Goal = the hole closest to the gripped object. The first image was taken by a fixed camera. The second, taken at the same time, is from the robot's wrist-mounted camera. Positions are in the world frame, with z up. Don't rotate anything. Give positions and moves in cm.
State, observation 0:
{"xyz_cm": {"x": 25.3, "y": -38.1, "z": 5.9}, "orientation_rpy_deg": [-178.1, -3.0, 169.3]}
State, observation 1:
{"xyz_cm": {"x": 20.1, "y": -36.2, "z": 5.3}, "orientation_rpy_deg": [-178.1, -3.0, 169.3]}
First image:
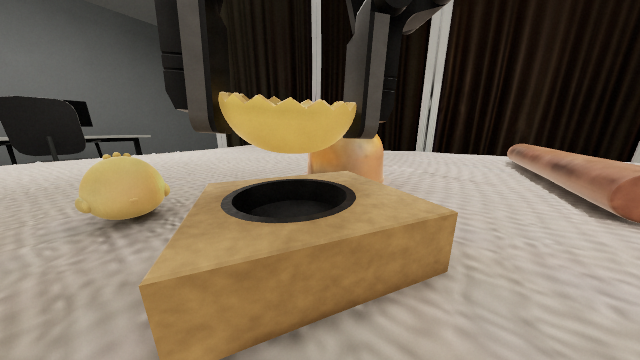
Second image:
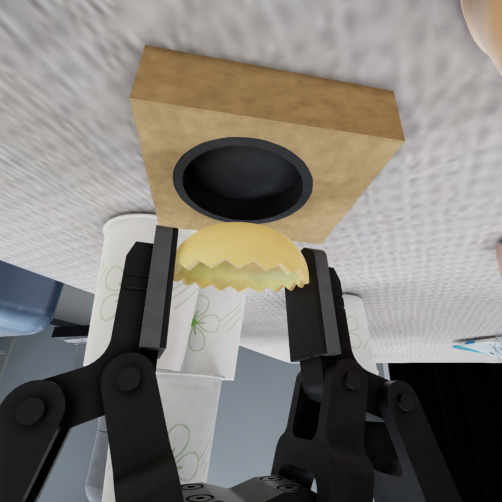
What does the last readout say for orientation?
[-178.1, -3.0, 169.3]
